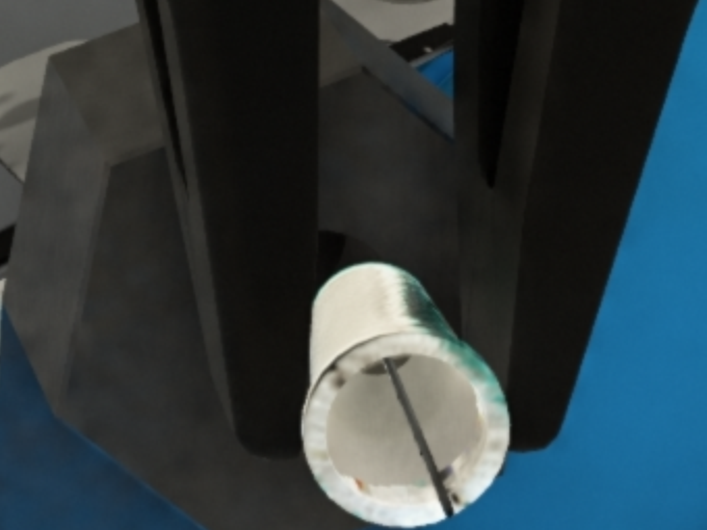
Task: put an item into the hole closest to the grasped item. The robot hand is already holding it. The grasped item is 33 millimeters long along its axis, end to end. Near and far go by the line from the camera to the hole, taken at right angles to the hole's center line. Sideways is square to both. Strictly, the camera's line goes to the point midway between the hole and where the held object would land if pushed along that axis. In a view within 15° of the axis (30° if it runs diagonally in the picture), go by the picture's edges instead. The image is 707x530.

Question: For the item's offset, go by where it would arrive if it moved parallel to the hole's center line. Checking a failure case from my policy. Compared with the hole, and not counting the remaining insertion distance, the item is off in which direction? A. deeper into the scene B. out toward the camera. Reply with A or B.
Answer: B
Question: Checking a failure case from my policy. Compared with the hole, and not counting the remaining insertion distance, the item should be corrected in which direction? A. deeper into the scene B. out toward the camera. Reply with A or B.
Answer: A
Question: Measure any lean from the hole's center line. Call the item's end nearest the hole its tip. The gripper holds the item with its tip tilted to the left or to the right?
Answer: The tip is tilted to the right.
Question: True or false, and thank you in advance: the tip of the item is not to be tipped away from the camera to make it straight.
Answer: True
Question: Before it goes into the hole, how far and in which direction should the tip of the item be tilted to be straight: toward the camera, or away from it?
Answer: 3° toward the camera
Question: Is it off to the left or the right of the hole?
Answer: right
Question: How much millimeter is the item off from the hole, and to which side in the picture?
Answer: 3 mm to the right
